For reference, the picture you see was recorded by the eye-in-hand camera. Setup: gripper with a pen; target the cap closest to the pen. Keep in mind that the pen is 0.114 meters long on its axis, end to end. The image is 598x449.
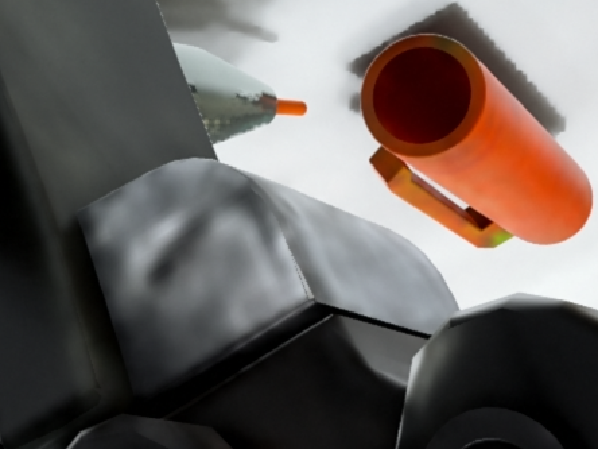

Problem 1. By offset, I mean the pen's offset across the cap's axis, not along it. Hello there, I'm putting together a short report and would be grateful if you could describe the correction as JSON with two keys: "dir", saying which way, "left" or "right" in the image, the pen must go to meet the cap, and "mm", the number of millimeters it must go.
{"dir": "right", "mm": 7.2}
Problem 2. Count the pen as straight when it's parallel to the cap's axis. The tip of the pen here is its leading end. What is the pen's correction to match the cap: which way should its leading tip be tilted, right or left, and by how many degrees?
Left, 9 degrees
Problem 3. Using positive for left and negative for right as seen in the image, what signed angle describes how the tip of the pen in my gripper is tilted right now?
-9°
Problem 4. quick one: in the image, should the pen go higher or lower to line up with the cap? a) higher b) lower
a
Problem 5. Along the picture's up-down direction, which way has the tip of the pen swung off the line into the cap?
Upward
